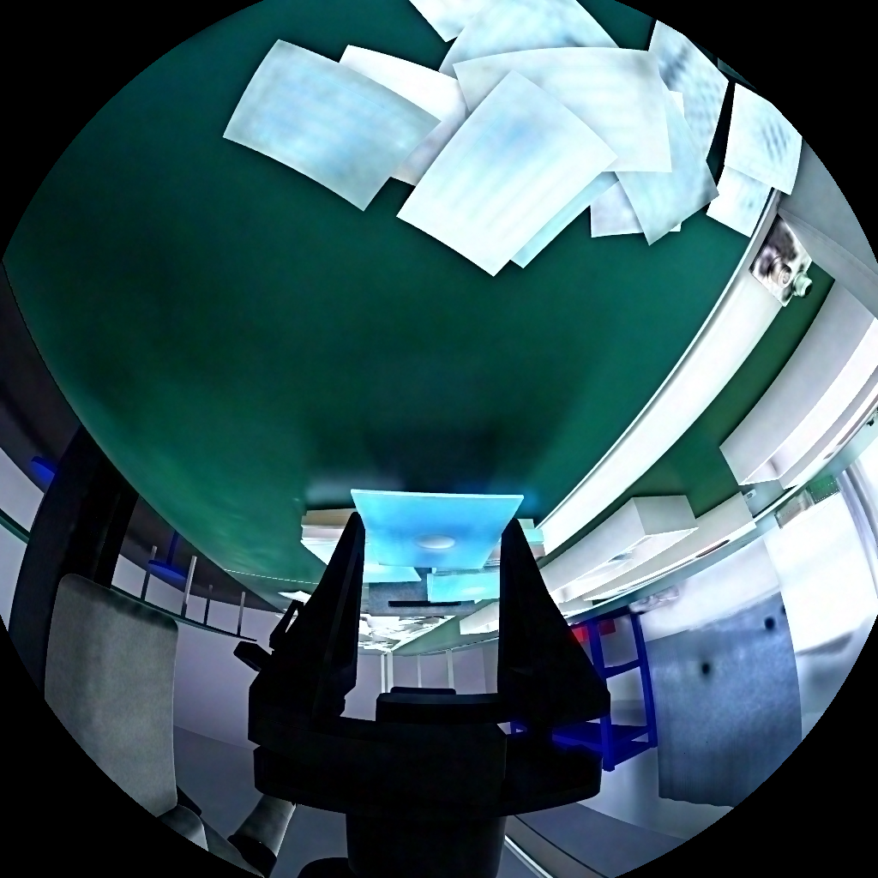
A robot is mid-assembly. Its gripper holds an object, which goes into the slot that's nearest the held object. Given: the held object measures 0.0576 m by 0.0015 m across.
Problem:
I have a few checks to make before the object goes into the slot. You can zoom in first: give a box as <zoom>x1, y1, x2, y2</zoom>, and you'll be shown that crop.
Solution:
<zoom>320, 420, 530, 630</zoom>
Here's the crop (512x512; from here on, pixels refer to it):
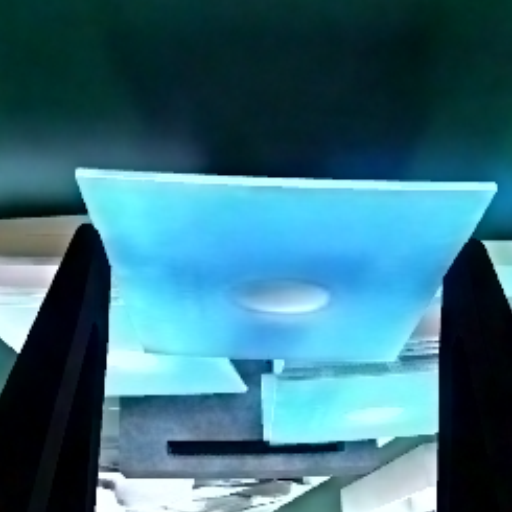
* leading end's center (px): (269,357)
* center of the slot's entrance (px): (255,447)
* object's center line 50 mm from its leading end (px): (277,280)
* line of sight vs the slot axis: 10°
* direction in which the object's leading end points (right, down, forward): [-0.05, 0.62, 0.79]
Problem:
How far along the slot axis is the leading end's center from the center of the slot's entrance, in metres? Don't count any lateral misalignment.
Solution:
Hard to tell when looking along the axis: roughly 0.082 to 0.111 m. A side view would settle it.
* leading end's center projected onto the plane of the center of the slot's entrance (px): (251,438)
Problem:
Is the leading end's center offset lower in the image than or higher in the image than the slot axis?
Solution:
higher
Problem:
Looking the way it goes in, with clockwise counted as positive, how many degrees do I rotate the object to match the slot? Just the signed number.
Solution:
-4
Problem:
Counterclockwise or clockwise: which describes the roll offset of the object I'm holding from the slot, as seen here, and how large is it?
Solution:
Clockwise, 4°.
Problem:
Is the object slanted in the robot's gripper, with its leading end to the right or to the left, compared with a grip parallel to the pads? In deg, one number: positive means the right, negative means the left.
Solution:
1
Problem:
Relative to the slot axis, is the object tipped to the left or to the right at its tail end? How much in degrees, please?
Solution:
left, 2°
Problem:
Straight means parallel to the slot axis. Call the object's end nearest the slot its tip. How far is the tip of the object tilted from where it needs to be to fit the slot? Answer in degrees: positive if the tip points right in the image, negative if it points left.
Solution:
+2°
